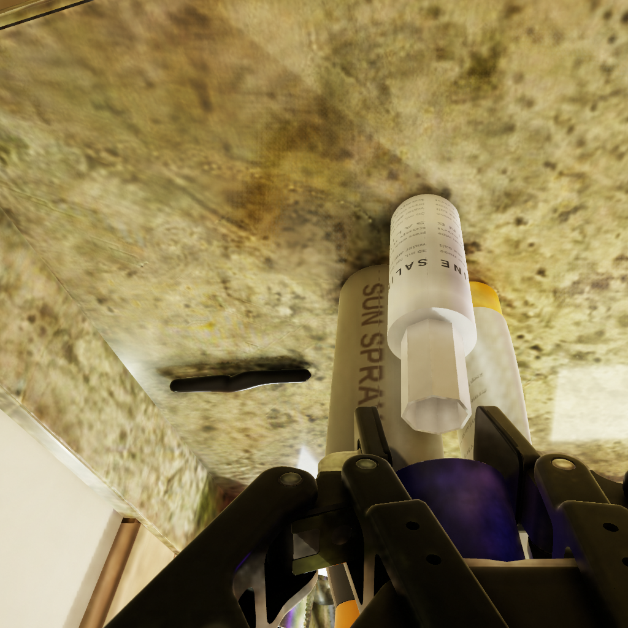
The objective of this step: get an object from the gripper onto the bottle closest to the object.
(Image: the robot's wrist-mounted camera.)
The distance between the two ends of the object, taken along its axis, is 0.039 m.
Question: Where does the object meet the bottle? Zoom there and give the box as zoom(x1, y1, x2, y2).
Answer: zoom(300, 300, 590, 590)
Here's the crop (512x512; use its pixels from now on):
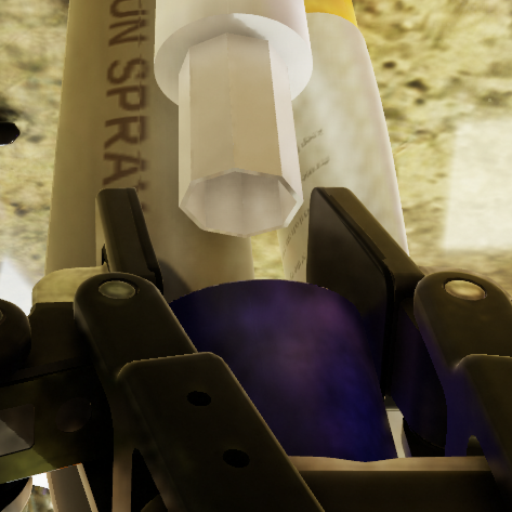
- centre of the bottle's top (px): (239, 204)
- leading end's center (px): (250, 333)
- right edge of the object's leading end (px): (361, 324)
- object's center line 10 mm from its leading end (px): (260, 394)
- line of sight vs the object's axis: 64°
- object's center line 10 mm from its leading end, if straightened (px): (253, 394)
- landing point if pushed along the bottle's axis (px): (240, 177)
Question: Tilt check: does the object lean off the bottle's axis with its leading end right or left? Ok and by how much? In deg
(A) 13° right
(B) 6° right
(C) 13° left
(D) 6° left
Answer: D
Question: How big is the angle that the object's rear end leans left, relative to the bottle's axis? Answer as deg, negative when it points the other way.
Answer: -6
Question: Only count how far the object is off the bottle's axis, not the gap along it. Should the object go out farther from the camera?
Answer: Yes
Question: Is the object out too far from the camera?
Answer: No
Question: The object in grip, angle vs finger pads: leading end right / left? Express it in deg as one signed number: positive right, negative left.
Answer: 1
